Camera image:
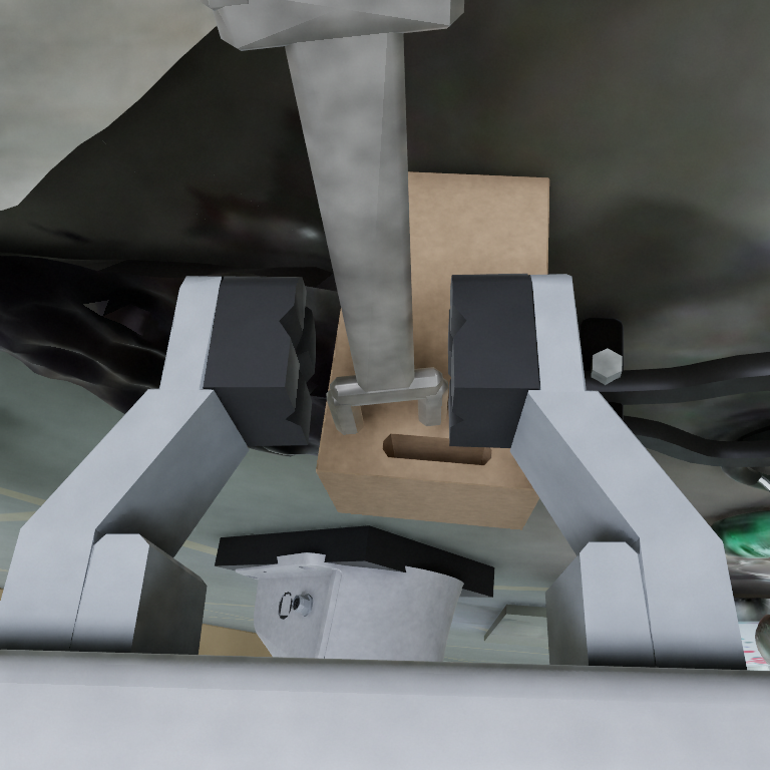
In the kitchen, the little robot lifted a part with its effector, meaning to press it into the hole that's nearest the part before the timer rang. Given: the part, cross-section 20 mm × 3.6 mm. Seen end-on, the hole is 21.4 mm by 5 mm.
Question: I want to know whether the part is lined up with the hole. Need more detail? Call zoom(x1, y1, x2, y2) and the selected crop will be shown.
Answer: zoom(210, 90, 590, 470)
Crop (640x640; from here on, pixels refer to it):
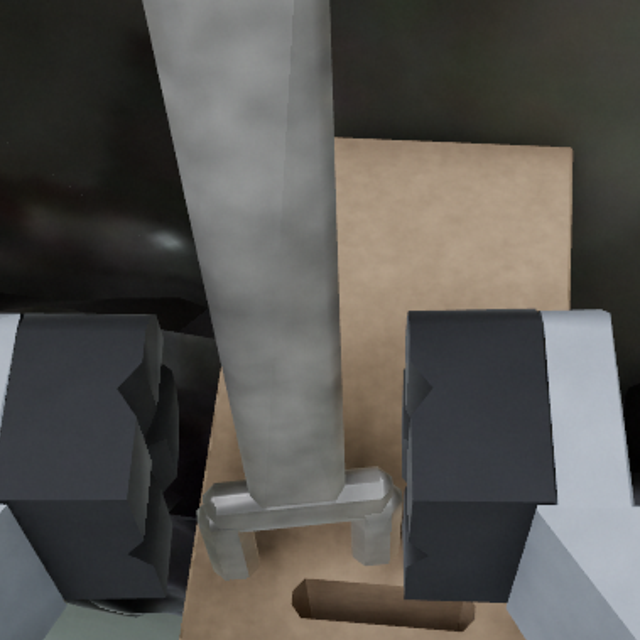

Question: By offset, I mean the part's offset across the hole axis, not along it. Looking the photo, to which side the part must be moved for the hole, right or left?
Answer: Right

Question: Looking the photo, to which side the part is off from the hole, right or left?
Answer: Left

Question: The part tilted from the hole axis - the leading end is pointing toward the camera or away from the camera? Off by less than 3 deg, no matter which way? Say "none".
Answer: none

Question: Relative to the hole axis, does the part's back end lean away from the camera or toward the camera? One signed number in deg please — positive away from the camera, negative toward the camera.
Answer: 0.5

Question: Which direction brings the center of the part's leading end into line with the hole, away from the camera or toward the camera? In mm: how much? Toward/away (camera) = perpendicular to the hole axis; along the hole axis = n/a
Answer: toward, 1.9 mm

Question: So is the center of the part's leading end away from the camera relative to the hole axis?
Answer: yes

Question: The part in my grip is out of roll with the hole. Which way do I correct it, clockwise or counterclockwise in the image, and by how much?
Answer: Clockwise, by 11.4°.

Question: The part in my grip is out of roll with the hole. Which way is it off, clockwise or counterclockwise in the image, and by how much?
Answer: Counterclockwise, by 11.4°.

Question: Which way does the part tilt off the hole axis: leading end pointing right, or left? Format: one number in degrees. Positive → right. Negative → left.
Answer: -0.7

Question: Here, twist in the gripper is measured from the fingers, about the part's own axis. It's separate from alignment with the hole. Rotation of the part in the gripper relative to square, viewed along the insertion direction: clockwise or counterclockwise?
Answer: Counterclockwise

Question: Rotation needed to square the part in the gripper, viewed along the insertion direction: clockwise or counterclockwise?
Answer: Clockwise

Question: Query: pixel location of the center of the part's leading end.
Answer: (306, 560)

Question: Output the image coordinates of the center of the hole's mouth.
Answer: (382, 604)

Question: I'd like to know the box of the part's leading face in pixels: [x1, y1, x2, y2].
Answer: [214, 538, 398, 583]

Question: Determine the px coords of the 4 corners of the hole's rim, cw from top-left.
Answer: (294, 577), (476, 592), (474, 633), (289, 617)

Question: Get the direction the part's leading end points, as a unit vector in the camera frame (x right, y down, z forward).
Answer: [0.05, 0.41, 0.91]

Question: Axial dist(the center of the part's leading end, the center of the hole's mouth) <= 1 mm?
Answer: no

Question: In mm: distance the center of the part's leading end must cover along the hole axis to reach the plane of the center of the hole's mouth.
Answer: 11.3 mm

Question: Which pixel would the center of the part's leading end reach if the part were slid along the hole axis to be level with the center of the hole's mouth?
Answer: (311, 594)
